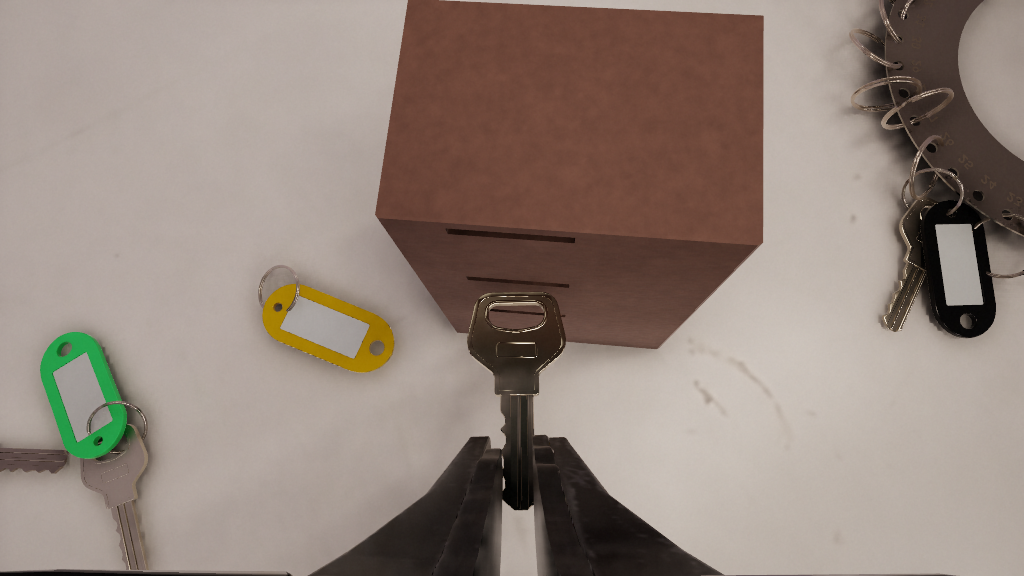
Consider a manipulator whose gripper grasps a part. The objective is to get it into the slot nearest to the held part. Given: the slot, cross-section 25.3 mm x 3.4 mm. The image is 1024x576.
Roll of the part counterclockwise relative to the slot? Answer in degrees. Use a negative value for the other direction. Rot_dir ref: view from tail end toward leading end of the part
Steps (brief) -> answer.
Across its leading end, its midline runs from (478, 293) to (553, 292)
Matched to the slot, that would run from (478, 294) to (553, 292)
So it's rolled about 1° clockwise
Final answer: -1

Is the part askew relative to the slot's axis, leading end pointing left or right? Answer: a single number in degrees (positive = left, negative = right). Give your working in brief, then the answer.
Leading end at (516, 293)
50 mm back along its center line: (517, 505)
If it were straight, that would be at (495, 504)
The difference has a component of 21.6 px right
At about 4.47 px/mm, that's 21.6 / 4.47 = 4.8 mm
Its tail end leans asin(4.8 / 50) = 6° that way, so its leading end points left
Final answer: 6

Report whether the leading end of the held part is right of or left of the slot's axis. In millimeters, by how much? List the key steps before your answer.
Leading end at (516, 293), slot at (517, 282)
Gap along the axis ≈ 2.4 mm
Pushed straight in, it lands at (516, 283)
Its miss has a component of 0.7 px left
Scale that way ≈ 4.05 px/mm
Offset = 0.7 / 4.05 = 0.2 mm
Final answer: Left, 0.2 mm

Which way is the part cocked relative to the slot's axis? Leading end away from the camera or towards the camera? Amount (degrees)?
Away, 9°

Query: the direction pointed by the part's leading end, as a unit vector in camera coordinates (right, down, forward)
[-0.01, -0.92, 0.39]

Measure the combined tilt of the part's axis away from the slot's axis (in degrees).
10°
